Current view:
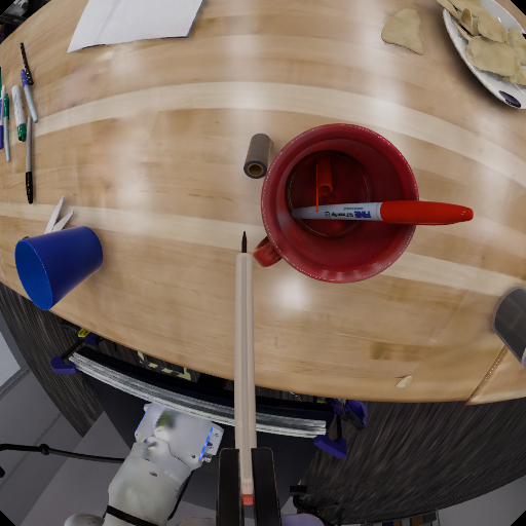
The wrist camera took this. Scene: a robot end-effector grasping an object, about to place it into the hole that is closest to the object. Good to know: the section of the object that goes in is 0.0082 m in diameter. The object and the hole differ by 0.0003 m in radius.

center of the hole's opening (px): (255, 169)
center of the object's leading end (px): (244, 231)
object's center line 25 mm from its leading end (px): (243, 273)
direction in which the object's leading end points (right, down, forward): [-0.03, -0.86, 0.51]
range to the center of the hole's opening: 17.1 cm
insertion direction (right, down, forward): [0.09, -0.85, 0.52]
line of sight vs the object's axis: 52°
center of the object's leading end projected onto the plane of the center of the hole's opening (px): (256, 167)
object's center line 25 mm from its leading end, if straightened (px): (237, 273)
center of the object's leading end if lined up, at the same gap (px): (243, 233)

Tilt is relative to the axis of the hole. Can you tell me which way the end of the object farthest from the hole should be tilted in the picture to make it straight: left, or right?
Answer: Left

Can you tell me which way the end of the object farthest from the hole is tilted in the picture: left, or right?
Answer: Right

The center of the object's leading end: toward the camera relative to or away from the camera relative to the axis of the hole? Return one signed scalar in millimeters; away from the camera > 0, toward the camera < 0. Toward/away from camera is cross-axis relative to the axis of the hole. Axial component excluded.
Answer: -2.0
